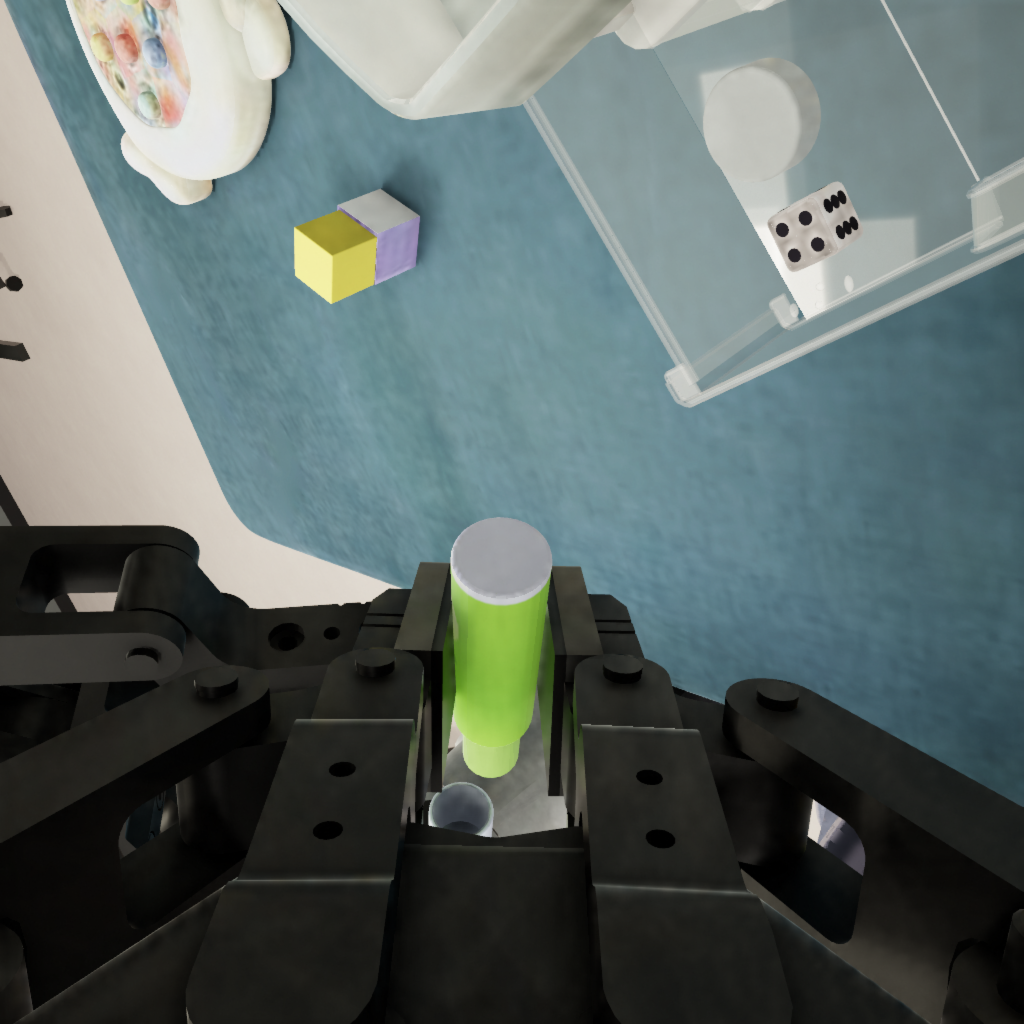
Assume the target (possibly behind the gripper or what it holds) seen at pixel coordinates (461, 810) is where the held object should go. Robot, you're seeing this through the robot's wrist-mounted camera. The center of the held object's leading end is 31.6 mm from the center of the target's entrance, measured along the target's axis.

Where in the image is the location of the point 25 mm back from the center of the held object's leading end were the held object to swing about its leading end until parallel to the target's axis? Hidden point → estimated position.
[496, 677]
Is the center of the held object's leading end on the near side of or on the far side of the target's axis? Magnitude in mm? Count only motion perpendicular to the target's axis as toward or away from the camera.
4 mm to the near side
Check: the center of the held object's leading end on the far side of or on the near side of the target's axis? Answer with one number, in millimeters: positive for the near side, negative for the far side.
4
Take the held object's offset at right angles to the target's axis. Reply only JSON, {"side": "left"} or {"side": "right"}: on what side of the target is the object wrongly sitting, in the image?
{"side": "right"}
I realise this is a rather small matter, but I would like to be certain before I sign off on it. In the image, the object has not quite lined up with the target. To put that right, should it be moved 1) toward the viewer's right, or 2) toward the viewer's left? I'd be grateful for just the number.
2
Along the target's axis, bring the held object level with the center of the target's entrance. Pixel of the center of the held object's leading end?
[485, 826]
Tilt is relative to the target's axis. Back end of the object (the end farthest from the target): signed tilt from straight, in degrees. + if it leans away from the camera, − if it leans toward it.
-7°
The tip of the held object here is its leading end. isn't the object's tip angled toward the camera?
no
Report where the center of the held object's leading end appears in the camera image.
[490, 751]
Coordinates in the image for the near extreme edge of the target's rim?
[459, 836]
